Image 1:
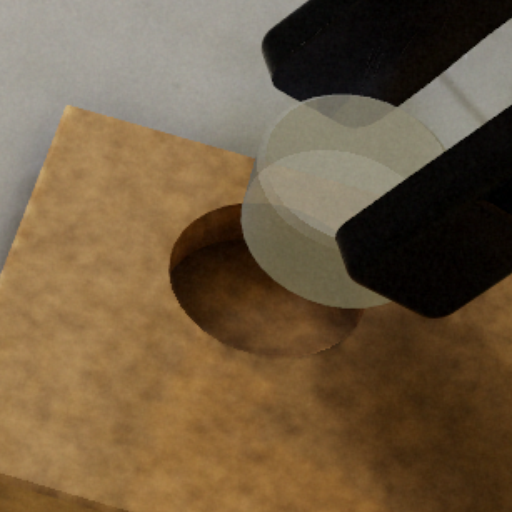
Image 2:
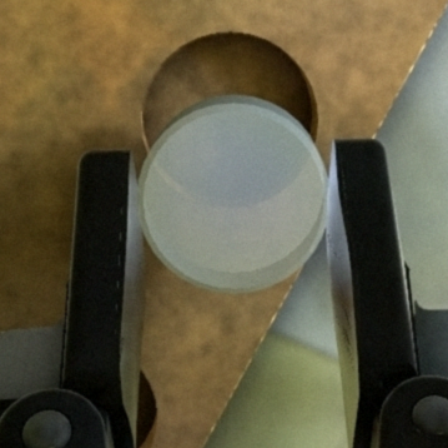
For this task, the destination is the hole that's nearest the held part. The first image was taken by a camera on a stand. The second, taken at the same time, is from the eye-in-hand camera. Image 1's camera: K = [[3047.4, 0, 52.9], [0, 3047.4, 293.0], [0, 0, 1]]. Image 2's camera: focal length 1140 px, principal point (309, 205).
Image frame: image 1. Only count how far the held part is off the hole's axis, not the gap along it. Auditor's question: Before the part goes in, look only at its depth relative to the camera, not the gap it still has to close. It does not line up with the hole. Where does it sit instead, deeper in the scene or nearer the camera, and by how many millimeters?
Deeper in the scene, 3.9 mm

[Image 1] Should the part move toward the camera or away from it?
toward

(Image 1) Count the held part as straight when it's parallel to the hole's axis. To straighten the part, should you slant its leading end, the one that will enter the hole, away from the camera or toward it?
toward

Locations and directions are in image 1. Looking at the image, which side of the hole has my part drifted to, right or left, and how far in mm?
Right, 7.3 mm
